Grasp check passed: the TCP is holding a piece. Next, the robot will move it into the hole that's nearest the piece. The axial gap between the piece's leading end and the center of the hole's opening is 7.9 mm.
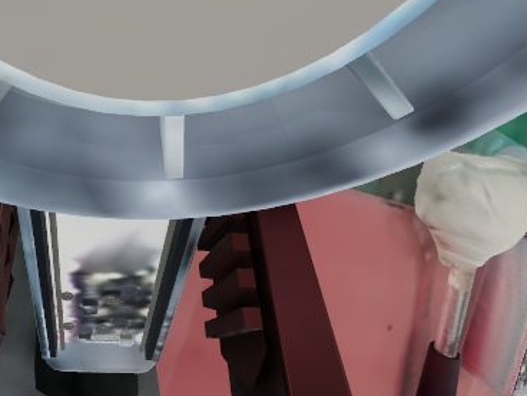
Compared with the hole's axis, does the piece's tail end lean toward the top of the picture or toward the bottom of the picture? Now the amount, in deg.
up, 16°
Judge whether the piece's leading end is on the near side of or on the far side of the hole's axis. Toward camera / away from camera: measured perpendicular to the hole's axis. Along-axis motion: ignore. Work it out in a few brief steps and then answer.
Leading end at [101, 303], hole at [86, 326]
Gap along the axis ≈ 7.9 mm
Pushed straight in, it lands at [88, 314]
Its miss has a component of 7.4 px to the far side
Scale that way ≈ 3.09 px/mm
Offset = 7.4 / 3.09 = 2.4 mm
Answer: far side
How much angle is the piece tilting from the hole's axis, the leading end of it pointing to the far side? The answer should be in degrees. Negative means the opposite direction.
+23
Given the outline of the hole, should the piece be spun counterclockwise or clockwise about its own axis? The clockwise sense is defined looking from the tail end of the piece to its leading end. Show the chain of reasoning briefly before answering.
Across its leading end, its midline runs from [48, 301] to [155, 304]
Matched to the hole, that would run from [47, 307] to [154, 298]
So it's rolled about 6° clockwise
Answer: counterclockwise
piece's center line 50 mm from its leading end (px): [108, 201]
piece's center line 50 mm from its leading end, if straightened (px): [212, 208]
